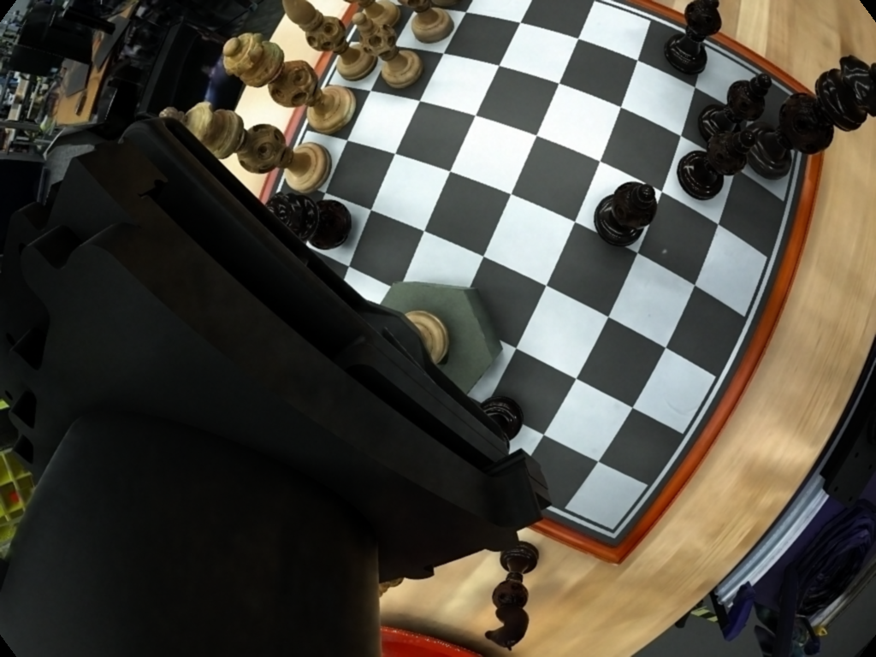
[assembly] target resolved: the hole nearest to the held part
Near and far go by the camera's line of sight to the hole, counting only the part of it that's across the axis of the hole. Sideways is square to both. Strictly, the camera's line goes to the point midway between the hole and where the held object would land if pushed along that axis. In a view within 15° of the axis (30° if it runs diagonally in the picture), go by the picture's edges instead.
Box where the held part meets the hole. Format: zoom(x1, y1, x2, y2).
zoom(350, 260, 500, 410)
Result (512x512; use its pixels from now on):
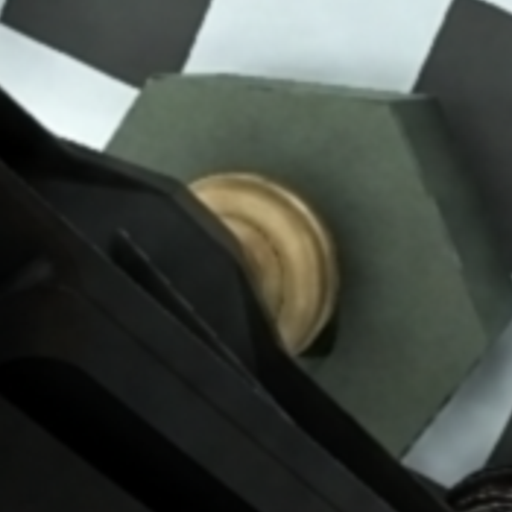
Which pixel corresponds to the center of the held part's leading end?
(249, 267)
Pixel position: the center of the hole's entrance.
(246, 304)
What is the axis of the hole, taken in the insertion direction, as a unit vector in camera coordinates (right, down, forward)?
[0.30, -0.12, 0.95]
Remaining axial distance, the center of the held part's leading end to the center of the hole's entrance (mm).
4.7 mm
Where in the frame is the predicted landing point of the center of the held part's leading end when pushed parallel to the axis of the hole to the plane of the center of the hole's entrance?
(260, 263)
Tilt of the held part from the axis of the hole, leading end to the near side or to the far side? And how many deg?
1° to the far side
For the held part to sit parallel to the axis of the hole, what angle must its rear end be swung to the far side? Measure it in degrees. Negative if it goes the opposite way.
1
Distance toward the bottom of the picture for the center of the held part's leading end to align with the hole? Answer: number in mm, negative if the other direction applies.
4.7
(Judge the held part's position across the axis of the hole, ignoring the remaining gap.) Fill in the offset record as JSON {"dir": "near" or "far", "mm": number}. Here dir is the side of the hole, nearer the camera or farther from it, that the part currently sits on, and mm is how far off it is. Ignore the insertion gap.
{"dir": "near", "mm": 4.9}
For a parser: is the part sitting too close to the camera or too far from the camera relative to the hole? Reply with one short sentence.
It is too close to the camera.
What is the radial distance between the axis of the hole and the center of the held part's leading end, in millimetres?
6.8
